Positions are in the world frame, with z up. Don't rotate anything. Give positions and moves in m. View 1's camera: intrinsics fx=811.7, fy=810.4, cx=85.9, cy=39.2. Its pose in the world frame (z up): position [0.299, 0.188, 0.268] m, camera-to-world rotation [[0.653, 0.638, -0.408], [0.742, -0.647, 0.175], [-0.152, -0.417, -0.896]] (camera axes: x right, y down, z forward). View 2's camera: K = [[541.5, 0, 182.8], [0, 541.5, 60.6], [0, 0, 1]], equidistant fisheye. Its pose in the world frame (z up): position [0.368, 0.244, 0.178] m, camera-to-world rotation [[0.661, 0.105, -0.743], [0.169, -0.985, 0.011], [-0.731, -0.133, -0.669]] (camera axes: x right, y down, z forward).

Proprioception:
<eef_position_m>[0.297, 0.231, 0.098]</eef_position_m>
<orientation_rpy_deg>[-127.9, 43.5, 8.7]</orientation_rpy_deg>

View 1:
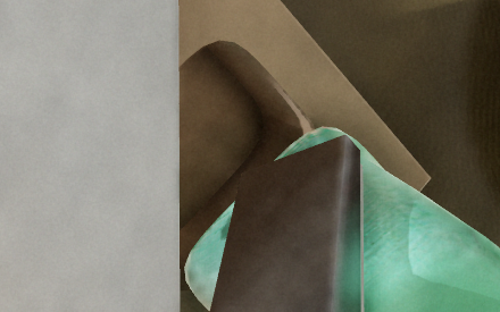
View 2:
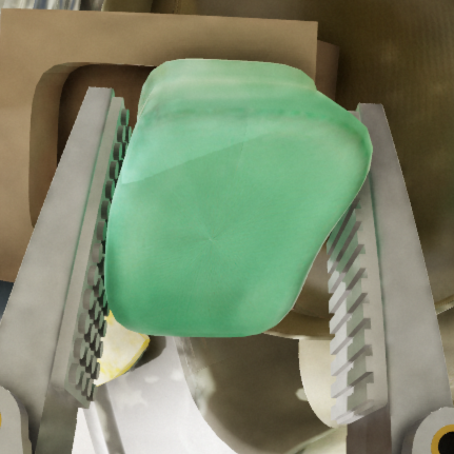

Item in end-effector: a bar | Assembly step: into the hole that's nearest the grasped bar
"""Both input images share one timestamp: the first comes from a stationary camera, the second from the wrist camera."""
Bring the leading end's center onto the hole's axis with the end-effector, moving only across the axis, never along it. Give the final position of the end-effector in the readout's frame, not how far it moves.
[0.277, 0.225, 0.116]
